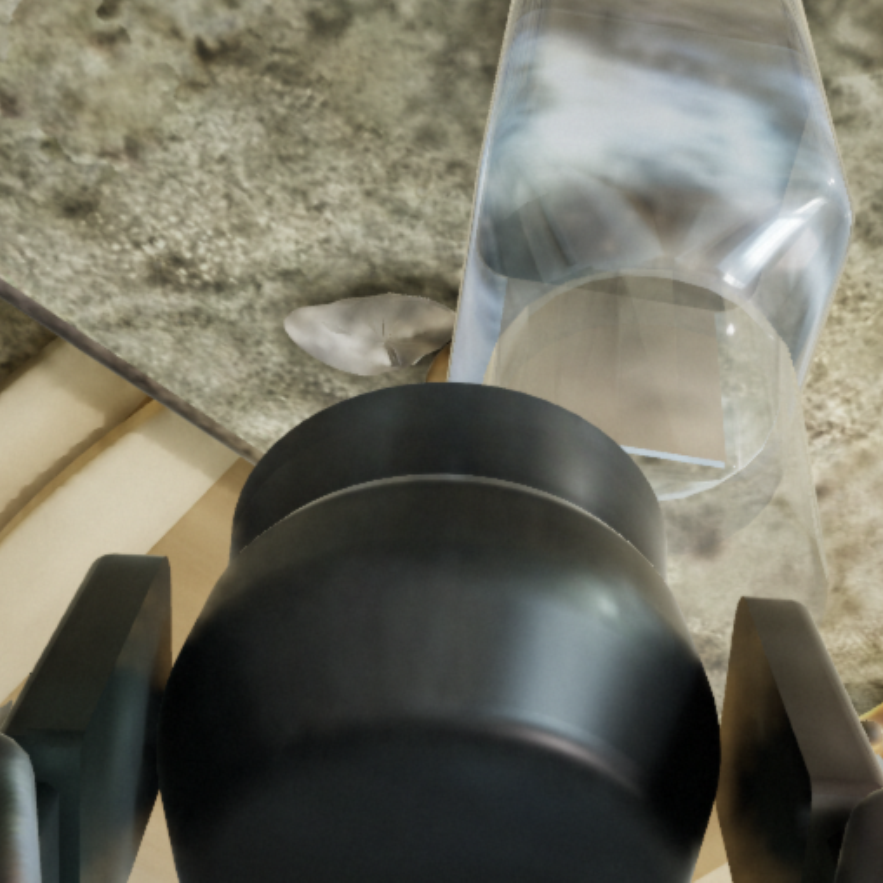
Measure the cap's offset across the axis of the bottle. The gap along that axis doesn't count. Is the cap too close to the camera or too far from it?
Too close
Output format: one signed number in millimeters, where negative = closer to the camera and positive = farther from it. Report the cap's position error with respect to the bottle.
-11.1
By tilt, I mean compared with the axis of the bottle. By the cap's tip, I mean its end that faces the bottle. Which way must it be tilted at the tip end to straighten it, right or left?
right
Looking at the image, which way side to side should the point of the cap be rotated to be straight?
Right
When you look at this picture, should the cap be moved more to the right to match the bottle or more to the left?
right
